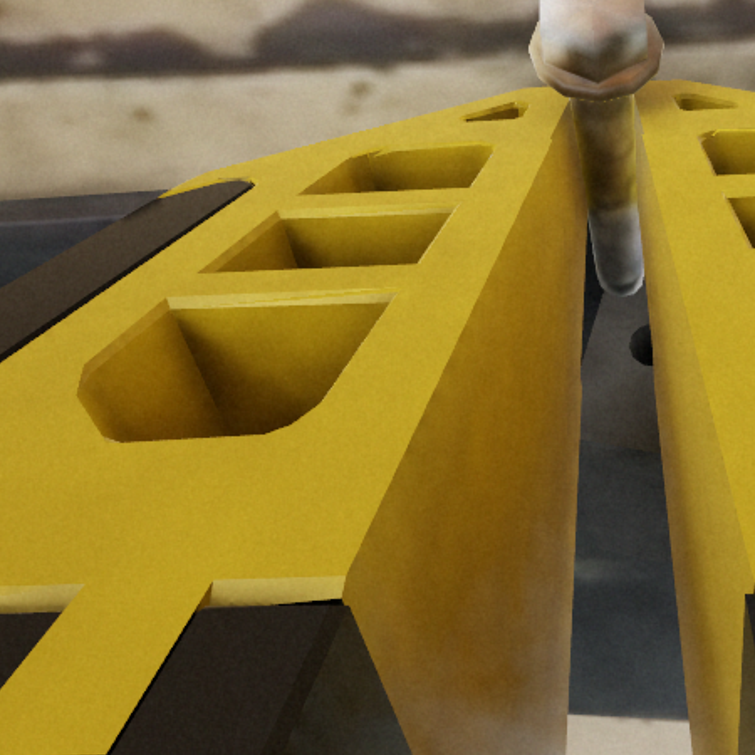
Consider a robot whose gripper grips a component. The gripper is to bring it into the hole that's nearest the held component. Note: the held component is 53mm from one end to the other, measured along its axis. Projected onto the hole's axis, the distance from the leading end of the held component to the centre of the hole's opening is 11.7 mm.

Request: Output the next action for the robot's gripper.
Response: Swing the component's back end 3.3° left and 16.3° away from the camera, pivoting on its leading end. Move the component 2.3 mm right and 3.0 mm toward the camera. Then guide it straight in.
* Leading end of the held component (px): (620, 274)
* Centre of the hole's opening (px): (653, 344)
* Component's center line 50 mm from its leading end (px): (594, 27)
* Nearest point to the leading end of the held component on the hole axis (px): (641, 289)
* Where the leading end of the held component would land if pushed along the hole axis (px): (633, 329)
